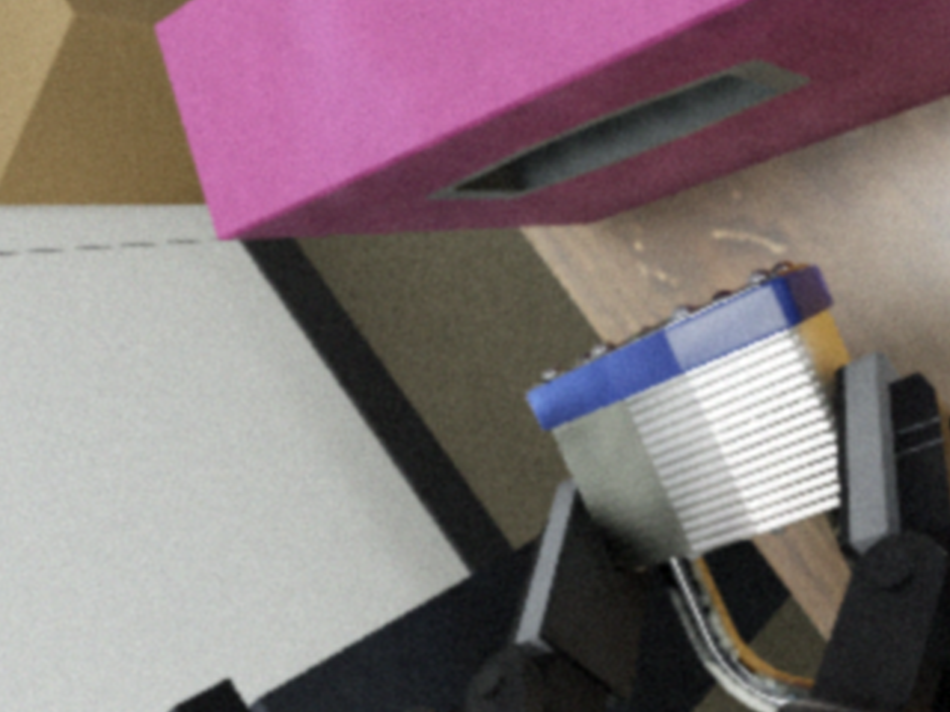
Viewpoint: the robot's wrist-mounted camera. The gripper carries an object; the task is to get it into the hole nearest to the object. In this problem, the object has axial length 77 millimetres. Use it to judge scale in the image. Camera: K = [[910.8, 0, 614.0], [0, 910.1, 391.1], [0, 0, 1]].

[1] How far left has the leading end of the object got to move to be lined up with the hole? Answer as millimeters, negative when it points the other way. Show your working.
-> Leading end at (660, 316), hole at (611, 141)
Gap along the axis ≈ 31.8 mm
Pushed straight in, it lands at (611, 135)
Its miss has a component of 1.9 px right
Scale that way ≈ 5.82 px/mm
Offset = 1.9 / 5.82 = 0.3 mm
Answer: 0.3

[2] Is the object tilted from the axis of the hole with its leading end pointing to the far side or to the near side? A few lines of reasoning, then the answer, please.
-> If it were straight, the object would be seen about 89° from end-on
It's seen about 88° from end-on
Its rear end leans 89 - 88 = 1° to the near side, so its leading end points to the far side
Answer: far side

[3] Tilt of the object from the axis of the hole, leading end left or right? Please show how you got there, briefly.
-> Leading end at (660, 316)
50 mm back along its center line: (777, 581)
If it were straight, that would be at (735, 593)
The difference has a component of 43.7 px right
At about 5.79 px/mm, that's 43.7 / 5.79 = 7.5 mm
Its rear end leans asin(7.5 / 50) = 9° that way, so its leading end points left
Answer: left
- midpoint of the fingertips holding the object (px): (735, 468)
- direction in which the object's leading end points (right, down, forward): [-0.41, -0.91, -0.02]
